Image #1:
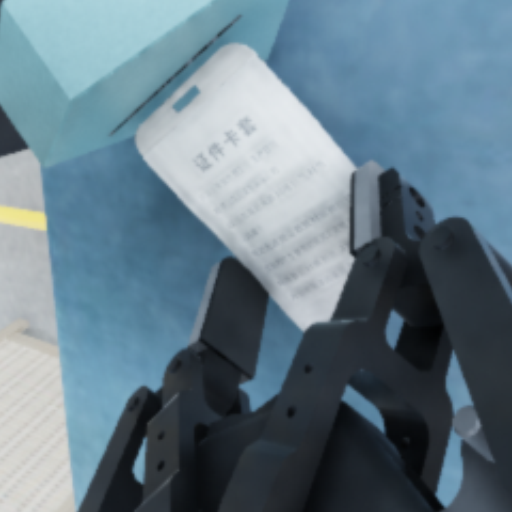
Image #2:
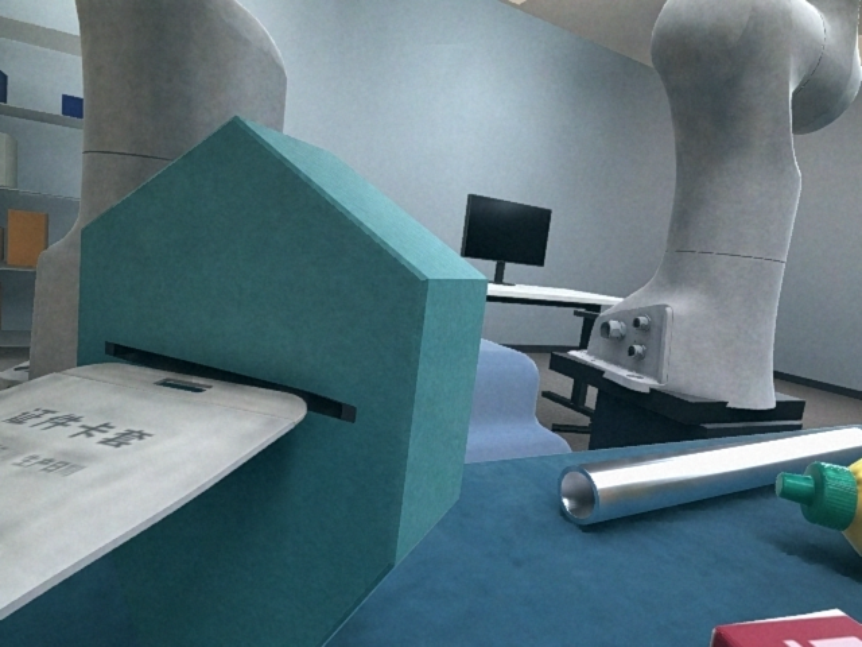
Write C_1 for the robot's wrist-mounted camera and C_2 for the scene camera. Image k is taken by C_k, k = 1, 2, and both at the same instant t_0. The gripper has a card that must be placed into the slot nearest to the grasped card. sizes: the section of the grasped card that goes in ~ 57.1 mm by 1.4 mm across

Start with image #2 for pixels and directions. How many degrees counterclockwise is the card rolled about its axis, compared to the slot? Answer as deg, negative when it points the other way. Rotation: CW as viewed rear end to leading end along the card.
+4

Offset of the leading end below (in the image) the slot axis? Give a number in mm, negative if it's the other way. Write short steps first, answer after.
Leading end at (199, 378), slot at (215, 375)
Gap along the axis ≈ 3.8 mm
Pushed straight in, it lands at (215, 375)
Its miss has a component of 0.6 px toward the top of the picture
Scale that way ≈ 5.13 px/mm
Offset = 0.6 / 5.13 = 0.1 mm
Final answer: -0.1
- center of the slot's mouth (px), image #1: (169, 80)
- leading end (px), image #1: (176, 89)
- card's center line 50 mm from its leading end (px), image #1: (280, 202)
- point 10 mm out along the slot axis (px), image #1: (187, 105)
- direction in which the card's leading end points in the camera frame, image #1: [-0.67, -0.74, -0.06]
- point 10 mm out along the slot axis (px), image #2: (171, 385)
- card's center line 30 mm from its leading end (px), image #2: (30, 454)
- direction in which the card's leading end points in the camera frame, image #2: [0.39, -0.26, 0.88]
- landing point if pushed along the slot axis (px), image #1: (169, 80)
